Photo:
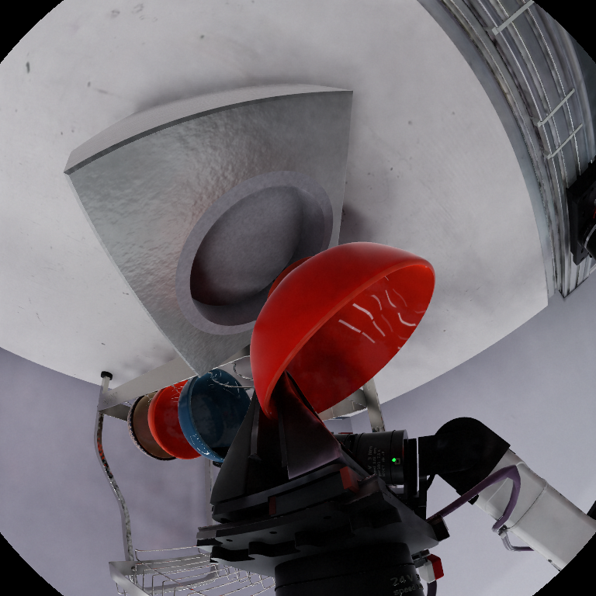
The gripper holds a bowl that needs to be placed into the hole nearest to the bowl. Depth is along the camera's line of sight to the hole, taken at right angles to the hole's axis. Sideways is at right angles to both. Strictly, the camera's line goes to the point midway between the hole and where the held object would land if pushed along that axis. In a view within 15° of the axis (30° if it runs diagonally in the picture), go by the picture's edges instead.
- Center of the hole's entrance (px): (266, 263)
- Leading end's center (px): (301, 289)
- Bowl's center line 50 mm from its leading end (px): (353, 345)
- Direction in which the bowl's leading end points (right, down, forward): [-0.54, -0.60, 0.59]
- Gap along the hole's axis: 7.7 mm
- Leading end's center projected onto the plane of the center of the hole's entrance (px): (293, 282)
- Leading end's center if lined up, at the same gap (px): (274, 271)
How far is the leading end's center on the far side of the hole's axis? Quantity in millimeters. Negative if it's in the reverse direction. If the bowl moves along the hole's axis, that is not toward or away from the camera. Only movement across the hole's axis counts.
33.7
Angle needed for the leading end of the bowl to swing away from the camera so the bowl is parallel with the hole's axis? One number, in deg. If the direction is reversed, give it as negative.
-8.0
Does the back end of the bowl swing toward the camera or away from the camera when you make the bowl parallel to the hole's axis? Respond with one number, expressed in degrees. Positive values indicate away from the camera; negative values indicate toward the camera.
8.0
